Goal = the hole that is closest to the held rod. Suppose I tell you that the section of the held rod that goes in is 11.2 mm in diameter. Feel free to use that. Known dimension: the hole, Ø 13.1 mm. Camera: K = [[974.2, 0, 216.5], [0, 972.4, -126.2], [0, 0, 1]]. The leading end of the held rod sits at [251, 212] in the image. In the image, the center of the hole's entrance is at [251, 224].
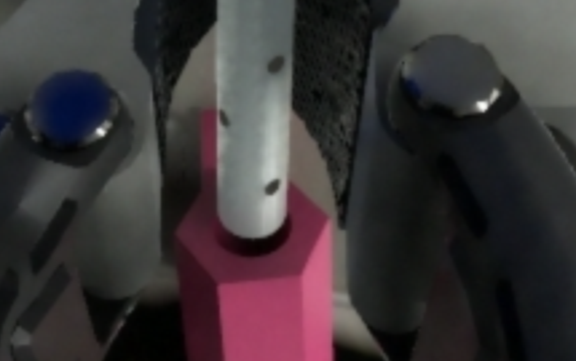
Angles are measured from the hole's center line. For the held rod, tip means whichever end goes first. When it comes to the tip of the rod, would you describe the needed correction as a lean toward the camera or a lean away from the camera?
Toward

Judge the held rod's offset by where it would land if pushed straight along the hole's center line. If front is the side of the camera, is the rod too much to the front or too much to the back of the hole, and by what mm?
Too much to the back, 1.9 mm.

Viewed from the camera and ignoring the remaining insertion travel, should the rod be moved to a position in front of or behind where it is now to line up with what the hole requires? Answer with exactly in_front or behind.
in_front
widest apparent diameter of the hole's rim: 80 px
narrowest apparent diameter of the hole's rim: 62 px
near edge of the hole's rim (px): [254, 257]
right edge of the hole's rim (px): [292, 222]
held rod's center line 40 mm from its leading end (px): [254, 17]
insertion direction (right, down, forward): [0.06, 0.89, 0.45]
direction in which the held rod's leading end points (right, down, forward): [0.01, 0.87, 0.49]

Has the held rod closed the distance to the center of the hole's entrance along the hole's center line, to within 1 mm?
yes
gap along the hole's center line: 0.7 mm
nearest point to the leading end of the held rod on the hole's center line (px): [251, 221]
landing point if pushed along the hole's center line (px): [252, 215]
